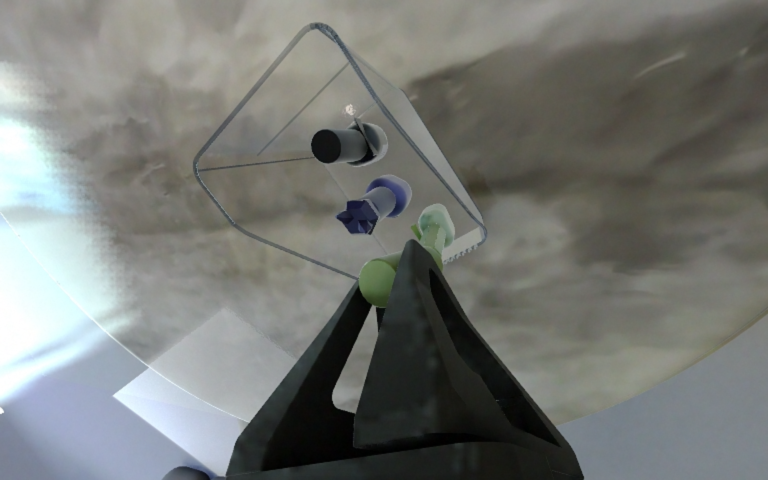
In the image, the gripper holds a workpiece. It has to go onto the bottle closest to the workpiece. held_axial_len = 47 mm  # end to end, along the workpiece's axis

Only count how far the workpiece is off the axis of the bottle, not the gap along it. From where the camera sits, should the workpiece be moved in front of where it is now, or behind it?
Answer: behind
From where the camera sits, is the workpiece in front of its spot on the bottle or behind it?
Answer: in front
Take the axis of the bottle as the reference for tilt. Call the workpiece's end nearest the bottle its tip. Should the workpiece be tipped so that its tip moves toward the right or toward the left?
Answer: Its tip should move toward the left.
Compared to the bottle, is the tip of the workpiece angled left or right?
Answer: Right.
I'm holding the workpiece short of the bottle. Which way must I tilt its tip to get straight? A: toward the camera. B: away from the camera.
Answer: A
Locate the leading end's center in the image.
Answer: (423, 265)
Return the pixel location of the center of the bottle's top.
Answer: (427, 258)
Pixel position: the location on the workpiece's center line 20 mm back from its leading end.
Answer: (408, 271)
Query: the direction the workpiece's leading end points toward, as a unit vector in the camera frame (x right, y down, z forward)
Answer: [0.48, -0.06, 0.87]
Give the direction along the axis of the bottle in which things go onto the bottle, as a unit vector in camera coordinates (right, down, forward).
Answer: [0.26, -0.33, 0.91]
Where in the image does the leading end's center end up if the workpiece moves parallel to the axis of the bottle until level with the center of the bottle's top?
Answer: (427, 254)
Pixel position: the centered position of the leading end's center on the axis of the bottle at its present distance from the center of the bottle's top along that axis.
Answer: (424, 269)
